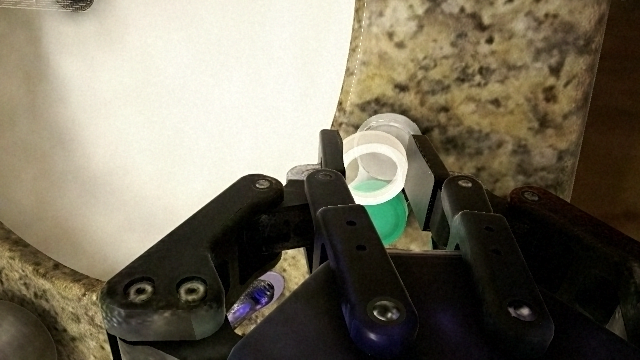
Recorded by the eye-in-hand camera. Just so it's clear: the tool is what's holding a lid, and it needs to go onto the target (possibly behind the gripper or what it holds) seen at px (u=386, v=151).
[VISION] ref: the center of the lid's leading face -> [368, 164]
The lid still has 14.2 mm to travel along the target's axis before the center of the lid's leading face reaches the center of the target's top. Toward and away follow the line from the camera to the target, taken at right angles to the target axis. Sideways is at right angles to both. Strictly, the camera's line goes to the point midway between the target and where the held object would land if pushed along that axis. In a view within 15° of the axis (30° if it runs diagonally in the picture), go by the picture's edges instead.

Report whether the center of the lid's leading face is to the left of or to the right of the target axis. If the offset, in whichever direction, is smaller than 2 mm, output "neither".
Left

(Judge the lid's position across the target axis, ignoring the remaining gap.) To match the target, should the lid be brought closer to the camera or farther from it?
Closer

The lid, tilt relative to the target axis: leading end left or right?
Left

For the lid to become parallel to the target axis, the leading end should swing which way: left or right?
Right

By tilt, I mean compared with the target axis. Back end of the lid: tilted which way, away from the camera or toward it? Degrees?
Away from the camera, 5°

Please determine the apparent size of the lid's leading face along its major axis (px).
77

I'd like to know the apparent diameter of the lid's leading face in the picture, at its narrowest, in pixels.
64

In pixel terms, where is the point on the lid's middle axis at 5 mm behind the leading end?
[369, 170]

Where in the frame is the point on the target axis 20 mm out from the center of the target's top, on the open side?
[379, 167]

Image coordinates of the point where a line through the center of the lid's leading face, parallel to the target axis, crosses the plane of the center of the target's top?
[374, 153]
